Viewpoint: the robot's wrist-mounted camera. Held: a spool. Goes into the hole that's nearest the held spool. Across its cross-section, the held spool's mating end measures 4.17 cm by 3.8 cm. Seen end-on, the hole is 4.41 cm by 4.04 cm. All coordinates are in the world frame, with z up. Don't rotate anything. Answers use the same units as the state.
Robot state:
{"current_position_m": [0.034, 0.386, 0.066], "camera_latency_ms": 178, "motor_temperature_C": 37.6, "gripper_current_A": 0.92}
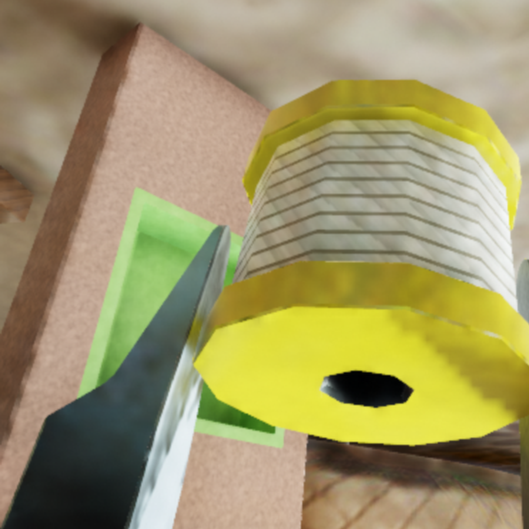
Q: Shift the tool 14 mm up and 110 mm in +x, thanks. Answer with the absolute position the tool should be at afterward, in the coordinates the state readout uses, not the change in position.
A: [0.144, 0.386, 0.080]
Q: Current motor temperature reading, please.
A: 37.6 C
